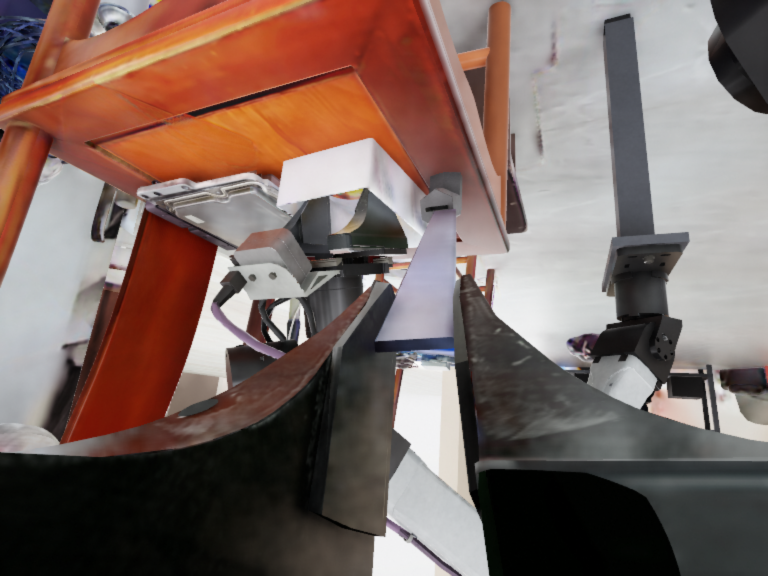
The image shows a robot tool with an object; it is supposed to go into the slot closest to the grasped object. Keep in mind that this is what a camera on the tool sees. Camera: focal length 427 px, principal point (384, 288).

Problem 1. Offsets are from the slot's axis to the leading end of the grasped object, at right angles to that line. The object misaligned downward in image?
Yes

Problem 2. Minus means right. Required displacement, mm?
8.2 mm

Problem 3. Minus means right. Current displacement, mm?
-8.2 mm

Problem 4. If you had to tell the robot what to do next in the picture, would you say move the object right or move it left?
I'd say move it left.

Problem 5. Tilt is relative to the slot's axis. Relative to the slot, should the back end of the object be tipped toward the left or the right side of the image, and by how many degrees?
Toward the left side, 12 degrees

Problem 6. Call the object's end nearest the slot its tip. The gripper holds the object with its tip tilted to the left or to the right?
The tip is tilted to the left.

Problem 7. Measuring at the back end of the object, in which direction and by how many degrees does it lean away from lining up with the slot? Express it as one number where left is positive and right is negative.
-12°

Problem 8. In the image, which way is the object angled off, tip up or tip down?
Tip up

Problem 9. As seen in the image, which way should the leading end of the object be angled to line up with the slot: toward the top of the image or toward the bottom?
bottom

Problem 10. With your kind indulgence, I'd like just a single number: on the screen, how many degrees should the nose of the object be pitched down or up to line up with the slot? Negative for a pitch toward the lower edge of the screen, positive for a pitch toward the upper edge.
-2°
